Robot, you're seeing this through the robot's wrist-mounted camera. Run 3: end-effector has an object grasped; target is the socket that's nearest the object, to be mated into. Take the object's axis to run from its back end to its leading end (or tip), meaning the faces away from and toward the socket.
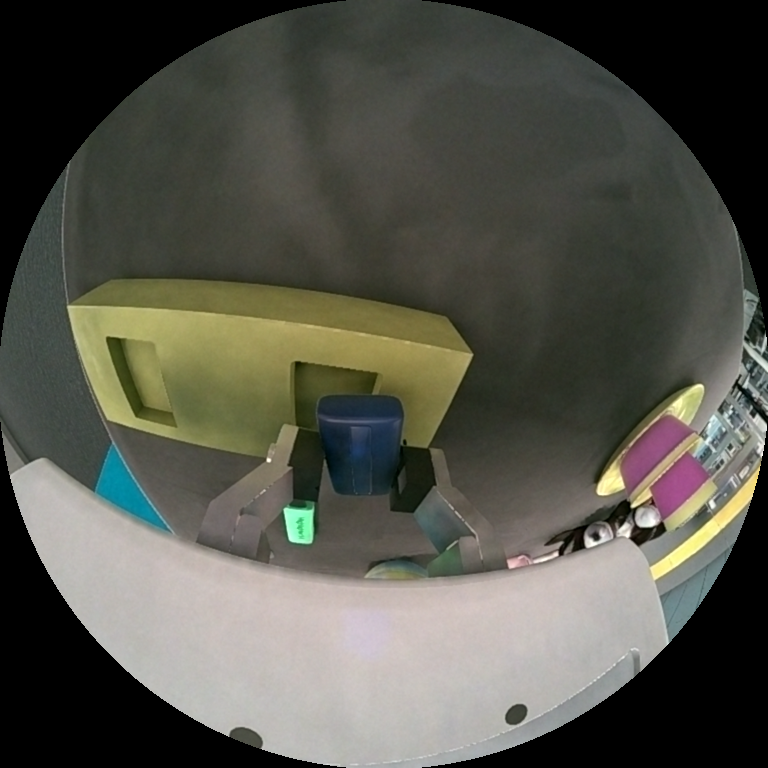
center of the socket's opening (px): x=329, y=417
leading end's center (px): x=361, y=437
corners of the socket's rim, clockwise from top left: x=290, y=359, x=384, y=373, x=360, y=457, x=289, y=449
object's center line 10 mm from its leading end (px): x=360, y=458
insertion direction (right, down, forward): [-0.09, -0.60, 0.80]
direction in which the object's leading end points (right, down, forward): [-0.03, -0.54, 0.84]
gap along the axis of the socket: 6 mm
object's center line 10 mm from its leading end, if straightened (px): x=361, y=460
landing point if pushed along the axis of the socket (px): x=360, y=425
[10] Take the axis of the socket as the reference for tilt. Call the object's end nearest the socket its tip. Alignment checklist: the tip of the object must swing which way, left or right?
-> left
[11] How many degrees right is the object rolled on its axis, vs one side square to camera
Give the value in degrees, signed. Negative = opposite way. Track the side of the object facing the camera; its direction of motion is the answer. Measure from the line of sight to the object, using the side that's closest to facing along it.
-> -3
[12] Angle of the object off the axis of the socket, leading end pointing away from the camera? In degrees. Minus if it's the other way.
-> 4
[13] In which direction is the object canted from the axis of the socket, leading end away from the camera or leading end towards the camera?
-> away
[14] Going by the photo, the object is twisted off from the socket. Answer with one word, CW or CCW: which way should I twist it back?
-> CW
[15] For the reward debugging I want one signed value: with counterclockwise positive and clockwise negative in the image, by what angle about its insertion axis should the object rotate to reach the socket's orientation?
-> -12°
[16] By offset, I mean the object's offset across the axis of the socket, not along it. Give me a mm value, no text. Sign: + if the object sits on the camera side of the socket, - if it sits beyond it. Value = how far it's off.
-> -4
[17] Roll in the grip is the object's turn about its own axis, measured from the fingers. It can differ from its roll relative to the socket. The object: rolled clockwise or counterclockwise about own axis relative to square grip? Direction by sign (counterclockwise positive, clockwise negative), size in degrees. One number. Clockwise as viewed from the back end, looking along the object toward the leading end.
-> 13
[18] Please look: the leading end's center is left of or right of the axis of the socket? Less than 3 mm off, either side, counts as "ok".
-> right
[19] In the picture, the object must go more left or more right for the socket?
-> More left
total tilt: 5°
